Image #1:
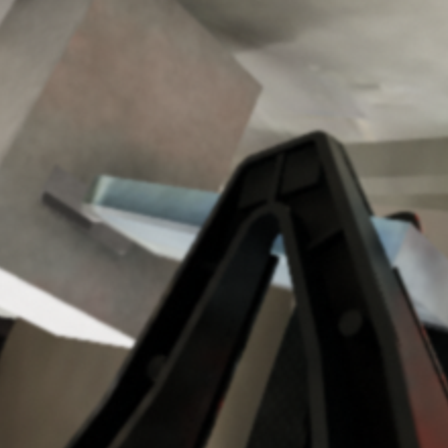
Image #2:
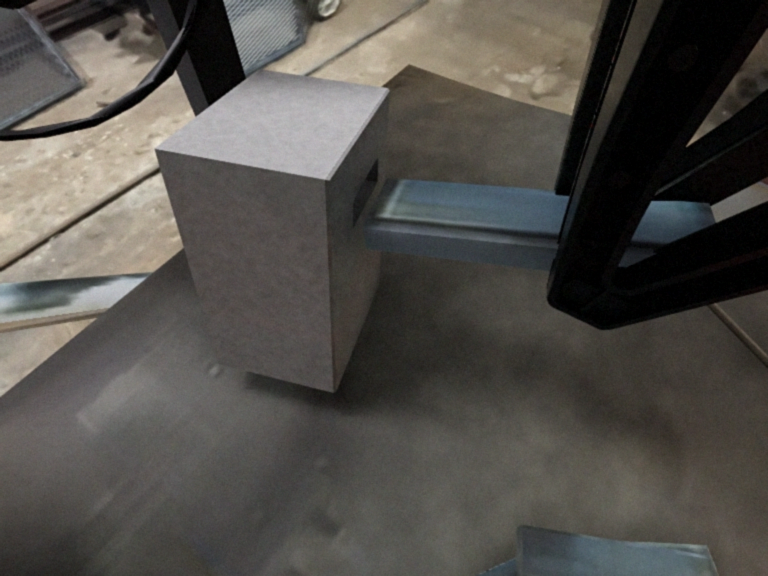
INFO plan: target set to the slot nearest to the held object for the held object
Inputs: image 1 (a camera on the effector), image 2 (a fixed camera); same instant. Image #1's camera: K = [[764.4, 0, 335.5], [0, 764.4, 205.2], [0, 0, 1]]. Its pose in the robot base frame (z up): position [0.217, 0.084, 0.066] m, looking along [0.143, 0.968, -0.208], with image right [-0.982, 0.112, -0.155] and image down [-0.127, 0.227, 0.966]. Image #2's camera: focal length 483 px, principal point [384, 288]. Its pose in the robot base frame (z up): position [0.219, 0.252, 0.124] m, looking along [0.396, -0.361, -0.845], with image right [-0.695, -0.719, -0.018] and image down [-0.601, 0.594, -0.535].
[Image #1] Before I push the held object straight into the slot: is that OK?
No. Tilt the held object's rear end 7.3° up in the image and 2.2° farther from the camera, pivoting on its leading end. Move the held object 0.9 mm up in the image and 4.7 mm closer to the camera. Then slide it straight in.
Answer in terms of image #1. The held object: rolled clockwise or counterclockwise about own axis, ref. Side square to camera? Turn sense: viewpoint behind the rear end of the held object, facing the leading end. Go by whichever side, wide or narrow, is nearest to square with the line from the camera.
clockwise
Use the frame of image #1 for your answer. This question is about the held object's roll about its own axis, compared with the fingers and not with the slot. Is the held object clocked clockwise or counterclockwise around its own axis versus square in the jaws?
clockwise
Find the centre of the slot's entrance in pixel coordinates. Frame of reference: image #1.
[91, 212]
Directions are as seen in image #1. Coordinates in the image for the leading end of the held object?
[129, 217]
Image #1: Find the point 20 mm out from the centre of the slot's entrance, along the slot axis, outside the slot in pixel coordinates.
[168, 211]
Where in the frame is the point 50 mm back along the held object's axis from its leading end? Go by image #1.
[354, 267]
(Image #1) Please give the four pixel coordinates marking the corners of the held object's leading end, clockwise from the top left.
[96, 174], [174, 226], [159, 256], [78, 207]
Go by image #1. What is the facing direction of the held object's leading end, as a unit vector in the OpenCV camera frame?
[-0.75, -0.12, 0.65]
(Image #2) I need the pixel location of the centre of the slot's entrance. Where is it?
[366, 190]
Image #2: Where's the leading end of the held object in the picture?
[377, 210]
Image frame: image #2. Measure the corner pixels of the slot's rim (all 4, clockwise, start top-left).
[378, 155], [377, 182], [353, 228], [353, 200]
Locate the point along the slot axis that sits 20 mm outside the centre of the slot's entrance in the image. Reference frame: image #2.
[457, 206]
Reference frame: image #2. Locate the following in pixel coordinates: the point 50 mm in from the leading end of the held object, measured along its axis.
[634, 234]
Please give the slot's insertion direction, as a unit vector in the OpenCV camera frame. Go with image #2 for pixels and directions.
[-0.97, -0.21, 0.15]
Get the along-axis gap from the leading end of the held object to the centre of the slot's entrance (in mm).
3.8 mm
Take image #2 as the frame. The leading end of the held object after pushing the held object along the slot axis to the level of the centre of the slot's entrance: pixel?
[360, 207]
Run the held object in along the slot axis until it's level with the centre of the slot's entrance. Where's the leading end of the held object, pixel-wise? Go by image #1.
[115, 217]
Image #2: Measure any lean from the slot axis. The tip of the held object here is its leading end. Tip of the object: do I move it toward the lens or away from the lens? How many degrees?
Toward the lens, 5.5°
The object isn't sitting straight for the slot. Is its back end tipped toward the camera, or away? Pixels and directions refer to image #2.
Toward
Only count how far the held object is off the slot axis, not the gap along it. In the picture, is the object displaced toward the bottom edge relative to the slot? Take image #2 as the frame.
Yes
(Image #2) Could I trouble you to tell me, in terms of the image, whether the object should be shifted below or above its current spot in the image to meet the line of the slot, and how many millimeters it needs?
Above, 3.8 mm
